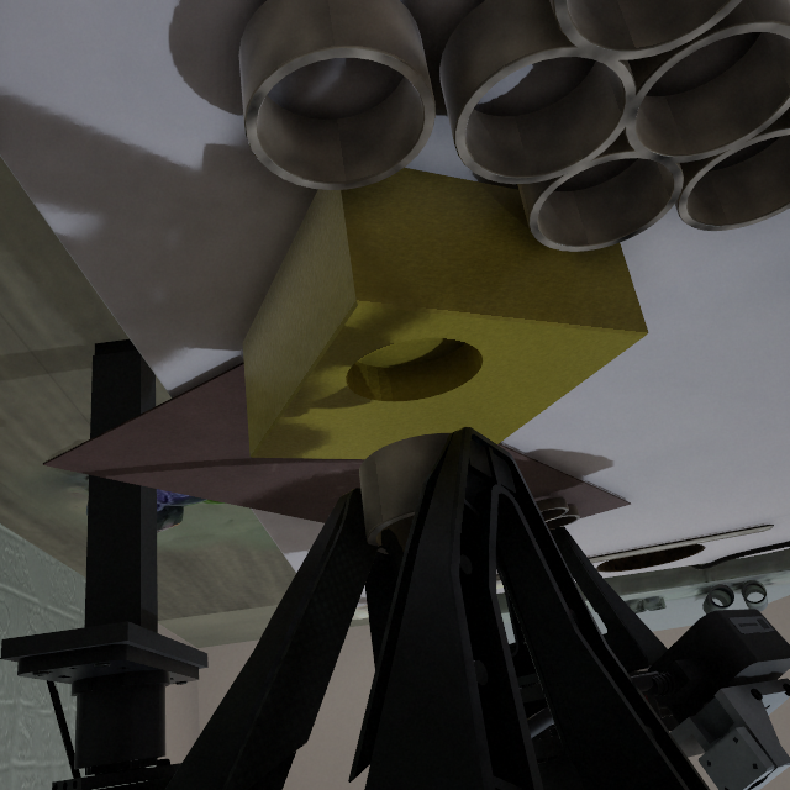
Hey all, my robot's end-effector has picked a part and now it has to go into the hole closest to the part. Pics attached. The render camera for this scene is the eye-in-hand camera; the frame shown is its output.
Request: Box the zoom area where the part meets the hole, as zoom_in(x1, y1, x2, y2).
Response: zoom_in(270, 310, 540, 580)
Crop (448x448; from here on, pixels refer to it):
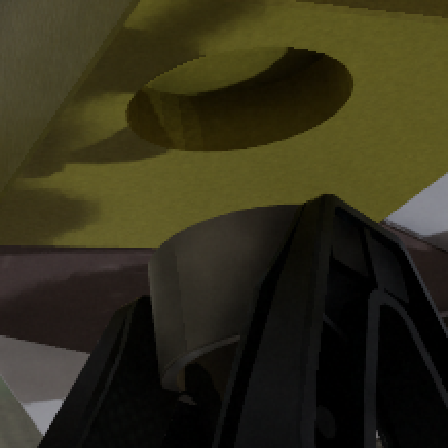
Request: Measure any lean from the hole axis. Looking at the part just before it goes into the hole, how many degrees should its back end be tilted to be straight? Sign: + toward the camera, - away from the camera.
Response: -5°
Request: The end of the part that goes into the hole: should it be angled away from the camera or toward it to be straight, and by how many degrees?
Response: Toward the camera, 5°
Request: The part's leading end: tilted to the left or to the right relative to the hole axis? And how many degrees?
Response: 0°
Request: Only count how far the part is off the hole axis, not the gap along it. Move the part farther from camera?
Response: No
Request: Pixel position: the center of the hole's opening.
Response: (240, 103)
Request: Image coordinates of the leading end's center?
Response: (263, 257)
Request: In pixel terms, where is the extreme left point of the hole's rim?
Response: (127, 122)
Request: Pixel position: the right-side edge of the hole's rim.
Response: (354, 84)
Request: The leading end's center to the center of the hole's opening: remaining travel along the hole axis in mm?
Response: 18 mm
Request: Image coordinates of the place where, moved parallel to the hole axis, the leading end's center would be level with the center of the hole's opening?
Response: (238, 114)
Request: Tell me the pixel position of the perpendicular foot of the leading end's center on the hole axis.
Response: (264, 248)
